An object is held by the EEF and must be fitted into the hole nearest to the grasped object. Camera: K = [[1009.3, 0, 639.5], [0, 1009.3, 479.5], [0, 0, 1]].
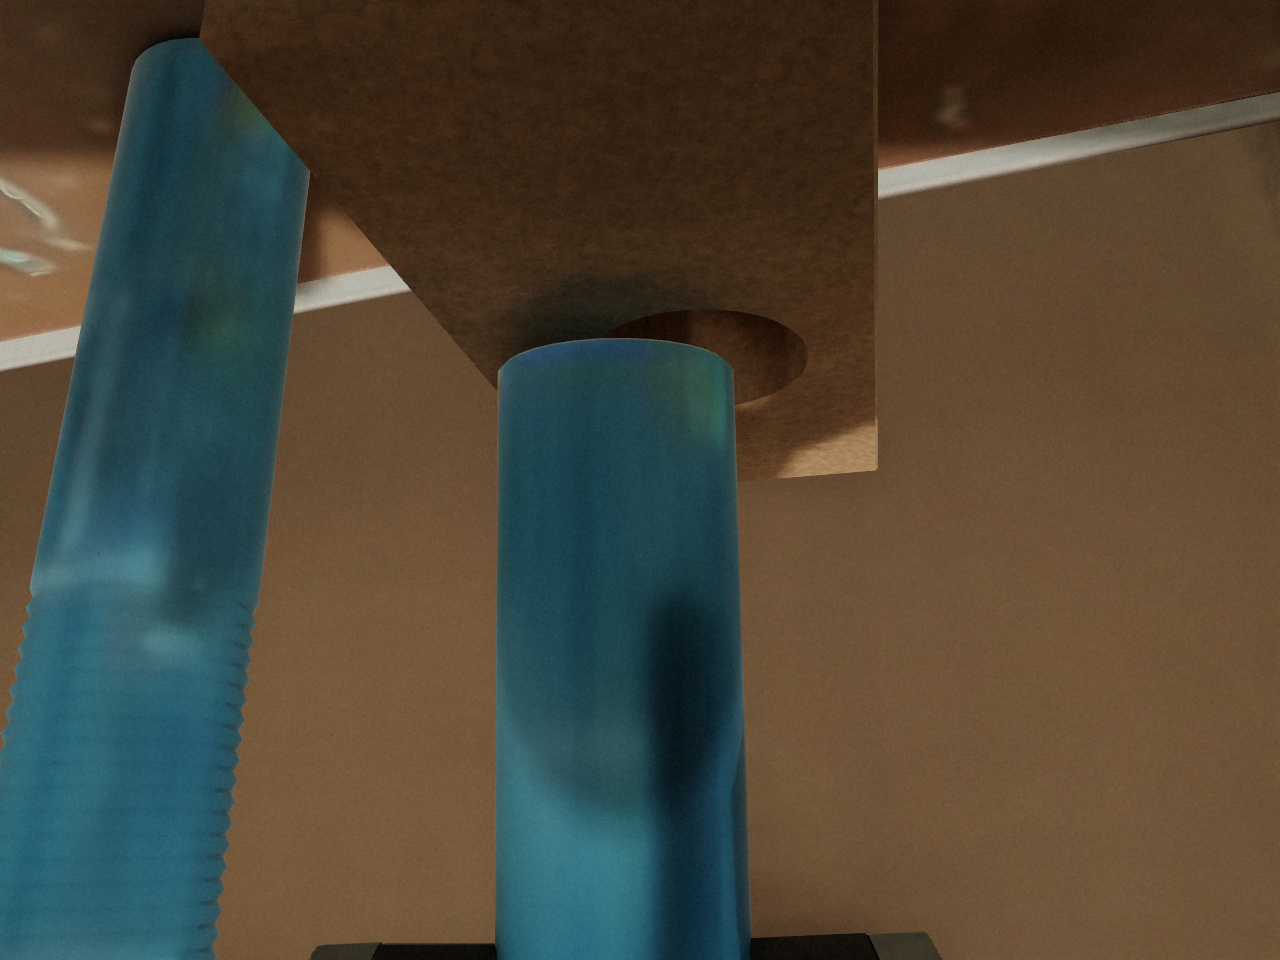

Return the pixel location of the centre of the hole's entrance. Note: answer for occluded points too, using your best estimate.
(696, 364)
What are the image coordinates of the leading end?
(615, 371)
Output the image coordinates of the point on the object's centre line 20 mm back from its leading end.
(618, 598)
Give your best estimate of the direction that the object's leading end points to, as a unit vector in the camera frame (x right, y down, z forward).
[-0.02, -0.99, 0.16]
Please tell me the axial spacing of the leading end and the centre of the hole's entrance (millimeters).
4
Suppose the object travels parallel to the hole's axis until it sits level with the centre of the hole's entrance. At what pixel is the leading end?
(615, 332)
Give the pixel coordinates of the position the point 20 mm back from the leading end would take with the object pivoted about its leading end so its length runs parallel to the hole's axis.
(616, 591)
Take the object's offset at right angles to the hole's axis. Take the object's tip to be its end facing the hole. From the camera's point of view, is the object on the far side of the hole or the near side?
The near side
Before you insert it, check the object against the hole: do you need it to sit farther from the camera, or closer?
Farther
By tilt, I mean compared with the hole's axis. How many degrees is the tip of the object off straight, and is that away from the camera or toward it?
11°, toward the camera
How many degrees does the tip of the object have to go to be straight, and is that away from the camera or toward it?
11°, away from the camera
